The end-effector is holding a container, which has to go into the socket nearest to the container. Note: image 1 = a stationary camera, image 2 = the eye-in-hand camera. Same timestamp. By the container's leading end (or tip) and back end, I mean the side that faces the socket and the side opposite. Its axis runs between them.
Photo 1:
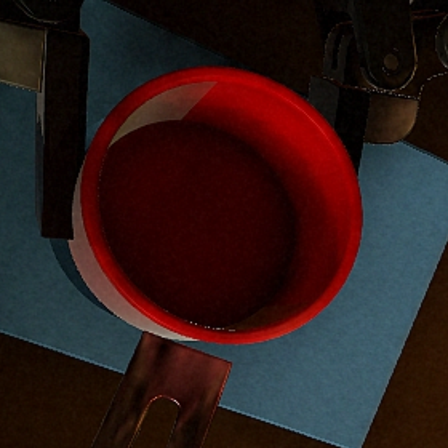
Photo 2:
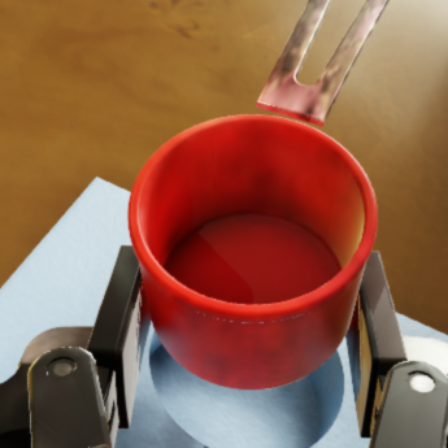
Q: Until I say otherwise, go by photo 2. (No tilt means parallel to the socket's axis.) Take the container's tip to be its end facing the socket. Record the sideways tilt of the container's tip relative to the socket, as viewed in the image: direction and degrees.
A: Right, 10°
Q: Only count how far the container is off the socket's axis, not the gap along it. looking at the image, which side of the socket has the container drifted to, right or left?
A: left
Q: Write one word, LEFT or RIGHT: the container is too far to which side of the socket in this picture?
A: LEFT
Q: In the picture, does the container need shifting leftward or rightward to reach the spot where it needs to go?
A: It needs shifting rightward.
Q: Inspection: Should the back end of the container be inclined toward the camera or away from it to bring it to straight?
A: The back end should be inclined 14° away from the camera.
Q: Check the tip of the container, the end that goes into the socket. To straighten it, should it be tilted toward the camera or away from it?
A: Toward the camera
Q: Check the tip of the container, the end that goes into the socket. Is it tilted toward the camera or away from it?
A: Away from it
